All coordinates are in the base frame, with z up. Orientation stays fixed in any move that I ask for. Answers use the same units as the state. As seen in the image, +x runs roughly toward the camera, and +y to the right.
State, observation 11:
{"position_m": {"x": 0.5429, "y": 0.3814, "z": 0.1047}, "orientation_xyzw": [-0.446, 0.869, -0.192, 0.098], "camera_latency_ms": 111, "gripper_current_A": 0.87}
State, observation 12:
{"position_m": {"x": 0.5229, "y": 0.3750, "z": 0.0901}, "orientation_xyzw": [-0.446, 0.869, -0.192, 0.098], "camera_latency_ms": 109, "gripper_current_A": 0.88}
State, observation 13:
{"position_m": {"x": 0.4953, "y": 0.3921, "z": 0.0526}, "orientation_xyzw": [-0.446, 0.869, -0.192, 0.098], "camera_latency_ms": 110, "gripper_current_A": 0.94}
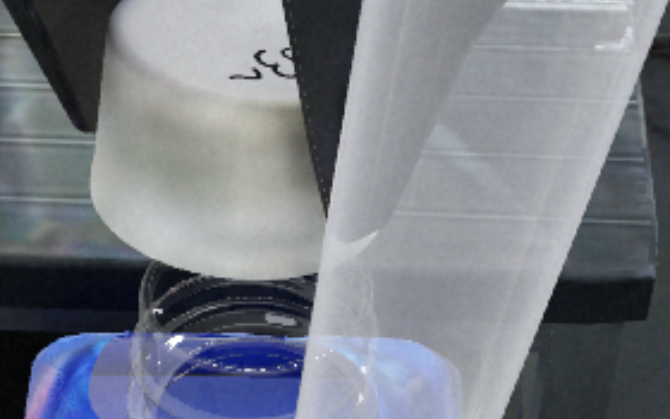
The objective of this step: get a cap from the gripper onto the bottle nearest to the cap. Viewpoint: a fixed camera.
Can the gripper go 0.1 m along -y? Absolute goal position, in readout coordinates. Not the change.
{"x": 0.4953, "y": 0.2921, "z": 0.0526}
